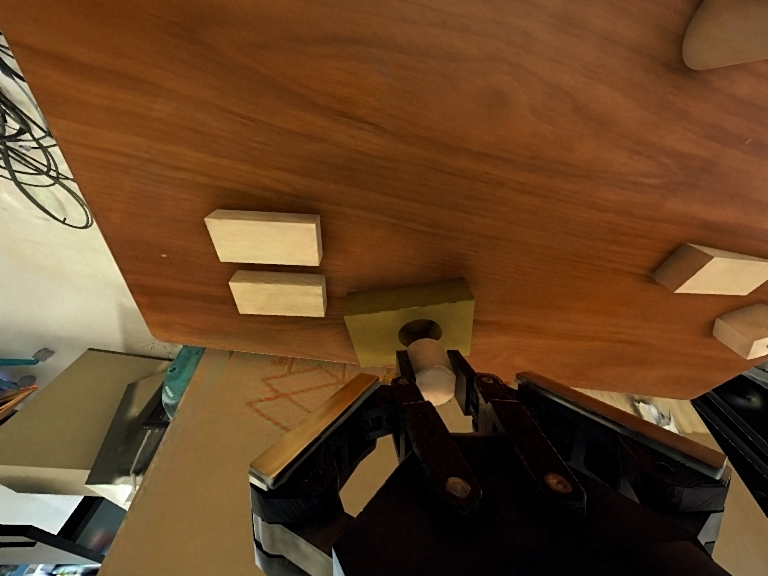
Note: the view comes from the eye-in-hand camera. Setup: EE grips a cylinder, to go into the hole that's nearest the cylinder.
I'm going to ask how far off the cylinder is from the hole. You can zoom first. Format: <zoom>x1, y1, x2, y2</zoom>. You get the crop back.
<zoom>370, 310, 490, 430</zoom>
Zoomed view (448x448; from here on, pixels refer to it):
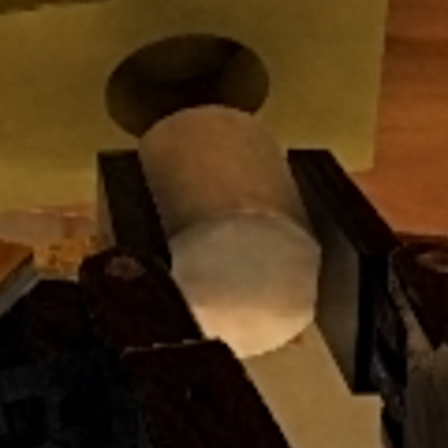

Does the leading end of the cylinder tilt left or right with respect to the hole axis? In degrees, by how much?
3 degrees left

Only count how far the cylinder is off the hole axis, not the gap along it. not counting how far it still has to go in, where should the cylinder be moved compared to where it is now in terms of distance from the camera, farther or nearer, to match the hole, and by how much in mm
nearer, 3.2 mm

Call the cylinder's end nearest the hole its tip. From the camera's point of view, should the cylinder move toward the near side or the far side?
Toward the near side.

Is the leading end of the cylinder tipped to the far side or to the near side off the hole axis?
Far side

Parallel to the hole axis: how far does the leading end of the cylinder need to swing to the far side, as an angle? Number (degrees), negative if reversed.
-16
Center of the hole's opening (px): (186, 92)
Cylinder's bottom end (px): (204, 172)
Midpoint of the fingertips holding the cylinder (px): (210, 201)
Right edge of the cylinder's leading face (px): (283, 156)
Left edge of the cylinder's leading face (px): (126, 187)
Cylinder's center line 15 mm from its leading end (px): (220, 226)
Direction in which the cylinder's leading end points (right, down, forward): [-0.03, -0.36, 0.93]
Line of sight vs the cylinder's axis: 37 degrees
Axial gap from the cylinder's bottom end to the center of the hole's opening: 16.6 mm
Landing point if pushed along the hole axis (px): (191, 102)
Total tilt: 17 degrees
